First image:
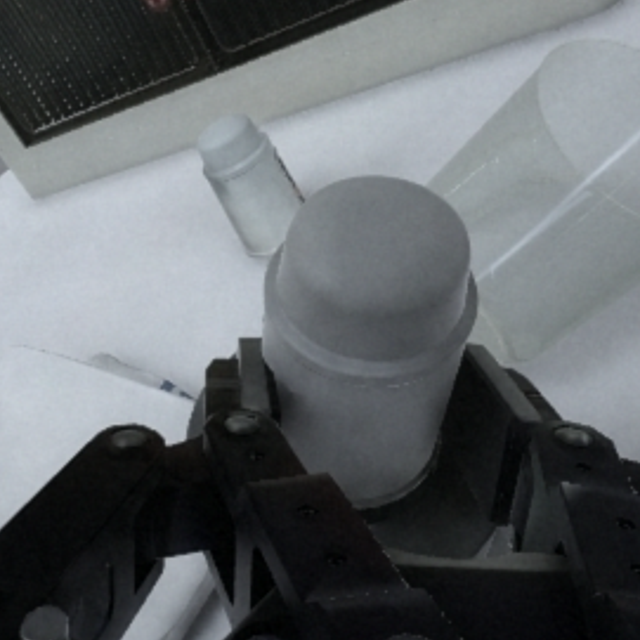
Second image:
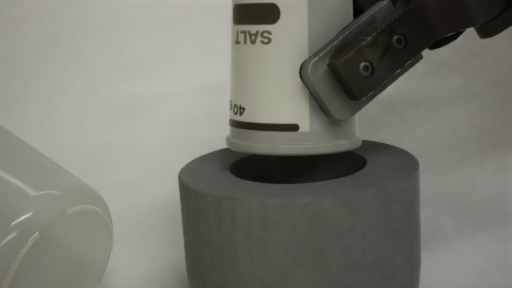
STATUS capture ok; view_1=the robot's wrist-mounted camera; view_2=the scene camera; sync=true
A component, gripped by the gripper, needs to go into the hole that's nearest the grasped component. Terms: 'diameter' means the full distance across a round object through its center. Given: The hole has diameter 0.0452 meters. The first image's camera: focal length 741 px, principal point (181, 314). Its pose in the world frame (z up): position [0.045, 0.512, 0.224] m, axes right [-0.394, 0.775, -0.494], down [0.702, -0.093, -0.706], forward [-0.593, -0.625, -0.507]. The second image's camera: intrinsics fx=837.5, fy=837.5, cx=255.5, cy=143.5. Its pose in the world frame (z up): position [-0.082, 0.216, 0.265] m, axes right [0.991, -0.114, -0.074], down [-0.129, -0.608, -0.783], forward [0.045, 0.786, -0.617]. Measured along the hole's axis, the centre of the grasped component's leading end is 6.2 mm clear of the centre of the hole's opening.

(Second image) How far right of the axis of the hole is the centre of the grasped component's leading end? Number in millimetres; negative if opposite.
-1.1
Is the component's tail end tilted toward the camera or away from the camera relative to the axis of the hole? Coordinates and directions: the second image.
away
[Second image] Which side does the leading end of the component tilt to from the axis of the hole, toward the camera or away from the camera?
toward
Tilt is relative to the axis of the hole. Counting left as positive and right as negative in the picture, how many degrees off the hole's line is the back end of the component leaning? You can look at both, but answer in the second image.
-3°
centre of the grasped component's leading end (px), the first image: (344, 422)
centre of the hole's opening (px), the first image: (341, 439)
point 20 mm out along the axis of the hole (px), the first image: (343, 393)
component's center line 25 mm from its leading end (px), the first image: (354, 369)
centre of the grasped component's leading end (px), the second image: (293, 146)
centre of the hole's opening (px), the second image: (297, 164)
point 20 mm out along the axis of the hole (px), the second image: (294, 104)
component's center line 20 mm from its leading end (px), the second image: (293, 84)
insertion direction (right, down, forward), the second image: [0.06, 0.97, 0.23]
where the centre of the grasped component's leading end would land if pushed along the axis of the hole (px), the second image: (294, 164)
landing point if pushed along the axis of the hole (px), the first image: (343, 435)
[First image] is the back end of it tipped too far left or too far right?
right
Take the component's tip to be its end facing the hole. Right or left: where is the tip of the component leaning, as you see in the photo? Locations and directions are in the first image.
left
